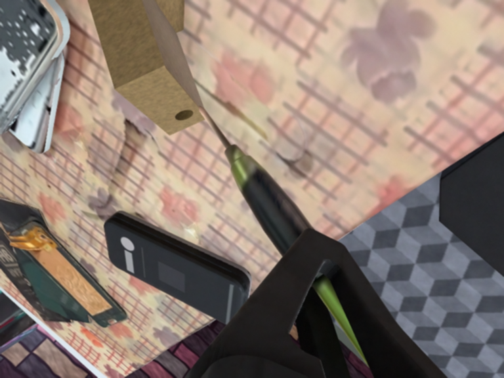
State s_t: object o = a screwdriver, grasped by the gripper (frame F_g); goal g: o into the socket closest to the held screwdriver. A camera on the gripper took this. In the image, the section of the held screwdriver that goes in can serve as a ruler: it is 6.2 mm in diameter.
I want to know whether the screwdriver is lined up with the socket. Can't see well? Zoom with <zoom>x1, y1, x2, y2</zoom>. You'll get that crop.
<zoom>130, 50, 260, 180</zoom>
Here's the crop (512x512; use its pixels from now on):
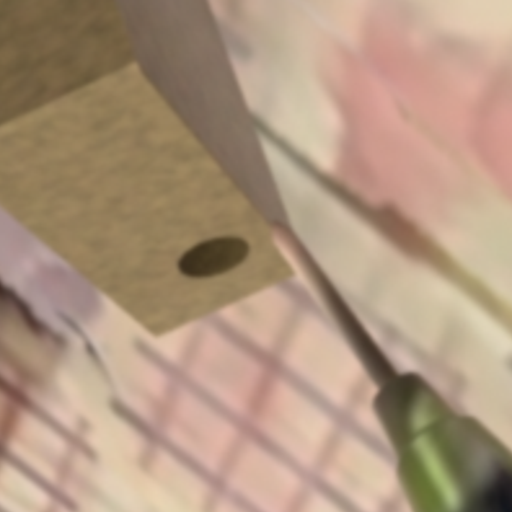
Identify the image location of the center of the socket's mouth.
[213, 257]
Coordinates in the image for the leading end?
[274, 223]
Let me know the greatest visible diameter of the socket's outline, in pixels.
74 px
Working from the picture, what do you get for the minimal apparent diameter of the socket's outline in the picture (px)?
36 px
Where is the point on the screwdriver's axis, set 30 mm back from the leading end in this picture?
[414, 416]
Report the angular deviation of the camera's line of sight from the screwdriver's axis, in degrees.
48.9°
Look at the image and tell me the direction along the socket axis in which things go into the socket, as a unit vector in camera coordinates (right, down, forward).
[-0.34, -0.90, 0.28]
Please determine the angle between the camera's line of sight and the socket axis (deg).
61.5°
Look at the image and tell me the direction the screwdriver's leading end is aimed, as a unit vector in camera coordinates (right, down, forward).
[-0.51, -0.72, 0.47]
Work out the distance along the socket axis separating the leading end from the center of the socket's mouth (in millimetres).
2.0 mm
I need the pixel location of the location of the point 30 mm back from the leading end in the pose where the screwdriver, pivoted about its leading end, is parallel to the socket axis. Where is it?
[366, 474]
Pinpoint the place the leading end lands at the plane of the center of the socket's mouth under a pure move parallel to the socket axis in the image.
[268, 207]
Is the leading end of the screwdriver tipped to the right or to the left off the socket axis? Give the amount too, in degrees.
Left, 11.8°
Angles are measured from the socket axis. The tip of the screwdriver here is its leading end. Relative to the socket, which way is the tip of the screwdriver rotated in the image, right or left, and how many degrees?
Left, 11.8 degrees
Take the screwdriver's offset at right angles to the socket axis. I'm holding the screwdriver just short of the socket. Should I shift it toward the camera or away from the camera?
I should shift it away from the camera.
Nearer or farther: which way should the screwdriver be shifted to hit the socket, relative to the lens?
Farther
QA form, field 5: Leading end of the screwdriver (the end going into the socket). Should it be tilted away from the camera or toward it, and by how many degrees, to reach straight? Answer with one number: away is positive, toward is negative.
-13.6°
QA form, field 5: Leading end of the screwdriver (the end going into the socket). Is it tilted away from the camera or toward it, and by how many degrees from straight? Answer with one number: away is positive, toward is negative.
13.6°
